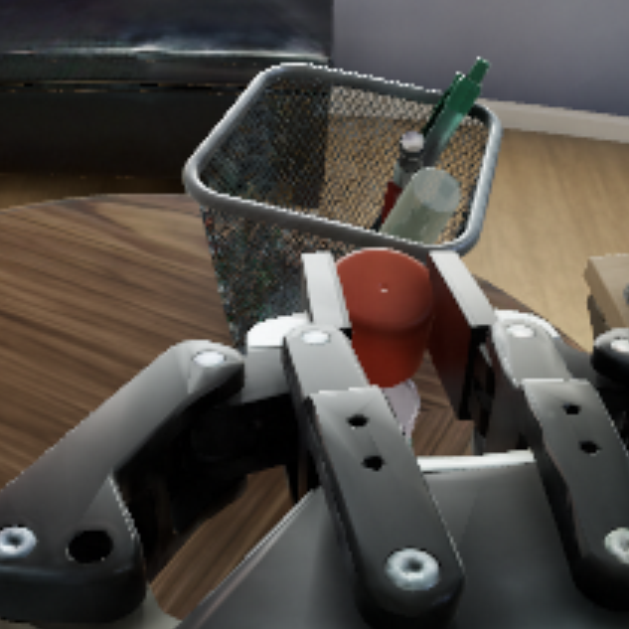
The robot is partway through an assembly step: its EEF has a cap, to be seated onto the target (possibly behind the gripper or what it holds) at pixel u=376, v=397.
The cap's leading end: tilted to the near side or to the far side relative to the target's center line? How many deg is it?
Far side, 3.3°
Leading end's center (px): (371, 345)
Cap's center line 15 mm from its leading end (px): (379, 305)
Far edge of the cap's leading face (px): (380, 305)
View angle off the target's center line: 37.3°
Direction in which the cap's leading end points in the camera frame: [0.01, 0.64, 0.77]
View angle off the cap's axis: 37.9°
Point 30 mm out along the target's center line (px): (394, 321)
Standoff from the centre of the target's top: 20.1 mm
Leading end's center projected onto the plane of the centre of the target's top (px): (361, 394)
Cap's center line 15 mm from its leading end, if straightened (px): (379, 302)
